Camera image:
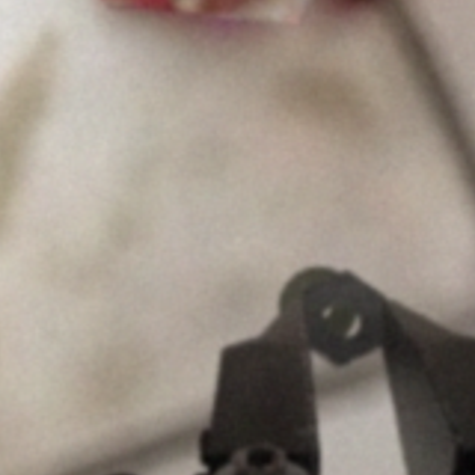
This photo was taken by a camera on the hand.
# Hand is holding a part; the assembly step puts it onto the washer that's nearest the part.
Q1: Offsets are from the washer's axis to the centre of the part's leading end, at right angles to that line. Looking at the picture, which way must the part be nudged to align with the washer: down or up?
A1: Up

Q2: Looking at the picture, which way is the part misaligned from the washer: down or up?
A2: Down

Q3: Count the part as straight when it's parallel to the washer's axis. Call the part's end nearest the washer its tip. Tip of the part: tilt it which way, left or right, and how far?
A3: 12.9° to the right

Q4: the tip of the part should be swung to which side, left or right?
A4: right

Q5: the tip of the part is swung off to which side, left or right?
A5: left

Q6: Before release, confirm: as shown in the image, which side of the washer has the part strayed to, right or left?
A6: Right
